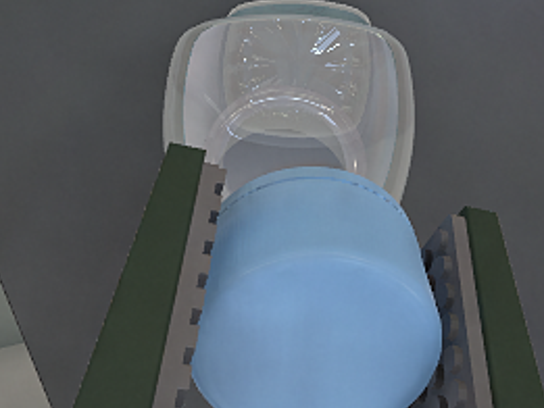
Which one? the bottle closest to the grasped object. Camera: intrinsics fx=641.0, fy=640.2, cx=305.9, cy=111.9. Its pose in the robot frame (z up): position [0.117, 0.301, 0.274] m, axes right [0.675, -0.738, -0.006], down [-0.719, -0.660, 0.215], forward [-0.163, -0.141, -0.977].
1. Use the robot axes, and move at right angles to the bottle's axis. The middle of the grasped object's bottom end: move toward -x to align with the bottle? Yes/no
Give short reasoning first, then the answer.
Move to the right ≈ -5.2 mm, along [0.62, -0.78, 0.00]
Move away from the viewer ≈ -1.4 mm, along [-0.78, -0.62, 0.00]
x: -5.2 × 0.62 + -1.4 × -0.78 = -2.1 mm
So: yes

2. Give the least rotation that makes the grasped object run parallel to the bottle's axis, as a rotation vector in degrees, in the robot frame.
[-11, 7, 0]

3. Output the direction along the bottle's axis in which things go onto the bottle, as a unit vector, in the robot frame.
[0.00, 0.00, -1.00]

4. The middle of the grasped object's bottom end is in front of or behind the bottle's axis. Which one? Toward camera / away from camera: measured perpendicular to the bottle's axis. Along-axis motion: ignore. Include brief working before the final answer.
Leading end at (307, 258), bottle at (283, 168)
Gap along the axis ≈ 38.0 mm
Pushed straight on, it lands at (308, 176)
Its miss has a component of 6.7 px away from the viewer
Scale that way ≈ 4.71 px/mm
Offset = 6.7 / 4.71 = 1.4 mm
So: behind

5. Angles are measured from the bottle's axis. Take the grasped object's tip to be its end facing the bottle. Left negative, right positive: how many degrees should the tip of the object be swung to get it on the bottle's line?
4°

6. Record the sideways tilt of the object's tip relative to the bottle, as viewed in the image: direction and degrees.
Left, 4°

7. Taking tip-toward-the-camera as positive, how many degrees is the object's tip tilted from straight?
13 degrees

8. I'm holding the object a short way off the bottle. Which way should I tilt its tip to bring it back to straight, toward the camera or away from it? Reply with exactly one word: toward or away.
away

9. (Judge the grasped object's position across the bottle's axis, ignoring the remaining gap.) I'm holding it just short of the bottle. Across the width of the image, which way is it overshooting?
To the right.

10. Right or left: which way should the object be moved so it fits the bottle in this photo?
left
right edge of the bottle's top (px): (366, 173)
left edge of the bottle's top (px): (200, 162)
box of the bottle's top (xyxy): [202, 88, 365, 243]
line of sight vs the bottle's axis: 18°
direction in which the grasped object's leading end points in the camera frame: [-0.05, -0.43, 0.90]
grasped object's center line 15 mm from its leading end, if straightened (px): (307, 312)
